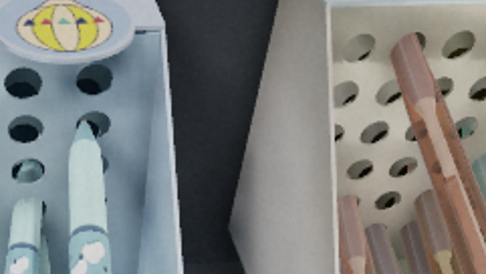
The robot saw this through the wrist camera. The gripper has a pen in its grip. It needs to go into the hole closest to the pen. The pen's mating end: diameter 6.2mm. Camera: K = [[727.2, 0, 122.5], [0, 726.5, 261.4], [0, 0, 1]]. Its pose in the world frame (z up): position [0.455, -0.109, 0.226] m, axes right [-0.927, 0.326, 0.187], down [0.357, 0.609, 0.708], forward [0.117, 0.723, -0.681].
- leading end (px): [83, 122]
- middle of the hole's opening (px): [93, 126]
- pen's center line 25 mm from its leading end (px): [86, 175]
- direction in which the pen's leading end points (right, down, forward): [-0.07, -0.76, 0.65]
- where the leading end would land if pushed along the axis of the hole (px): [82, 117]

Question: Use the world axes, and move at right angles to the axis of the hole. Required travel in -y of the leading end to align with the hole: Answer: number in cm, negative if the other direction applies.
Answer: -0.5

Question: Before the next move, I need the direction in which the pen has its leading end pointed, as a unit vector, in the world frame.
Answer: [-0.13, -0.01, -0.99]

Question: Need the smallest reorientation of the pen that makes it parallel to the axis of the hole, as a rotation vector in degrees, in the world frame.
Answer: [1, -8, 0]

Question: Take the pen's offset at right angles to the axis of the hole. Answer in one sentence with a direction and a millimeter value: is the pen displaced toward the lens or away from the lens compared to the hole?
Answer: It is displaced 4 mm toward the lens.

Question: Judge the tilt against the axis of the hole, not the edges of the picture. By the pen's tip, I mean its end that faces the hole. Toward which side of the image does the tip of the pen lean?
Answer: Right

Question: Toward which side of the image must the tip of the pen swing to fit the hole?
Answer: Left
